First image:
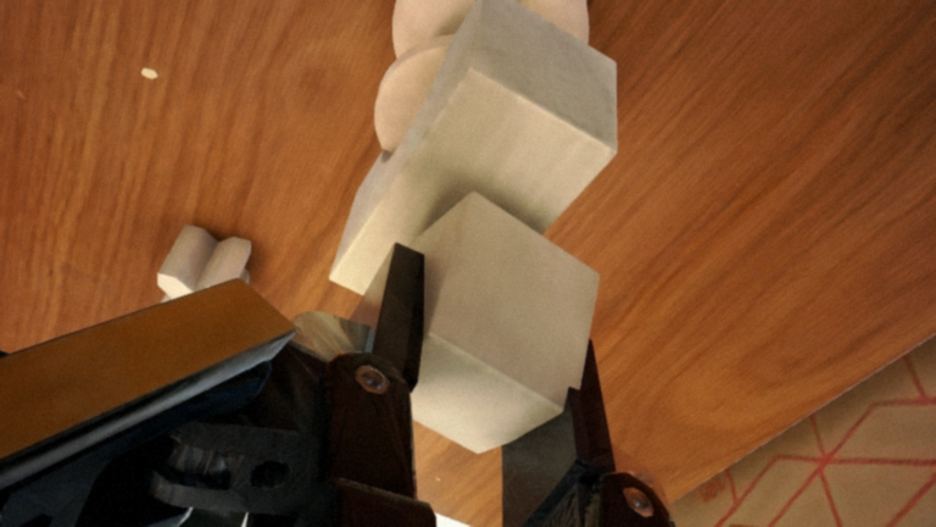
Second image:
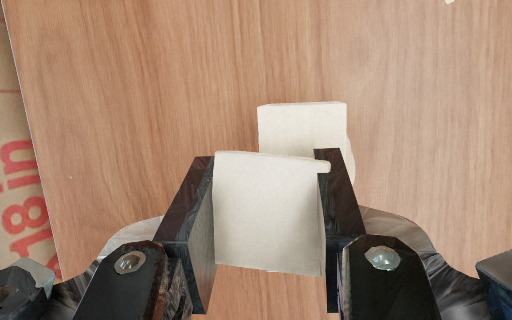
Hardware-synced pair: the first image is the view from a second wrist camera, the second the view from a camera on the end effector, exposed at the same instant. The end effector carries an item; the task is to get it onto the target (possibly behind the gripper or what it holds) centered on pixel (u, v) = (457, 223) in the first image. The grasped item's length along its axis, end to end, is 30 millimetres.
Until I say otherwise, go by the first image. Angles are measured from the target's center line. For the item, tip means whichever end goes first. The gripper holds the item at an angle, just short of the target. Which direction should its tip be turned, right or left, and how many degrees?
Left, 5 degrees
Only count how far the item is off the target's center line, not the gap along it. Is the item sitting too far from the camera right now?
Yes
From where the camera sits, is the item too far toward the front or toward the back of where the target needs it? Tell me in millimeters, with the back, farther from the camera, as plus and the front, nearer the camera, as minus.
+3.7 mm
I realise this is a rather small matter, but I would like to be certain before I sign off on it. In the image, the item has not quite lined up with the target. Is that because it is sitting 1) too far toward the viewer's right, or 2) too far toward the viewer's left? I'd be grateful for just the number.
1
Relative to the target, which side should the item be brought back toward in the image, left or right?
Left
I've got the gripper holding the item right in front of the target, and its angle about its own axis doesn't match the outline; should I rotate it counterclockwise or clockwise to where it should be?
Rotate it 7° counterclockwise.
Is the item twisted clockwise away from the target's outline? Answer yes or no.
Yes
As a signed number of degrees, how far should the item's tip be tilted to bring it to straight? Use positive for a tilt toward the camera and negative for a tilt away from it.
-9°
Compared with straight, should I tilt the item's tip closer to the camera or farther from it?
Farther from the camera.
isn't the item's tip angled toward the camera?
yes
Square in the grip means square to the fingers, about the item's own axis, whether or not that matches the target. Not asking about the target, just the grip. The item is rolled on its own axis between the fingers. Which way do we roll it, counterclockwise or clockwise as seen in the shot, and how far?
Counterclockwise, 8°
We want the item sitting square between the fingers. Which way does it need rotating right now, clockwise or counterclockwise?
It needs rotating counterclockwise, by 8°.
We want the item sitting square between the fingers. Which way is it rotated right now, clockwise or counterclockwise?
Right now it's rotated clockwise, by 8°.
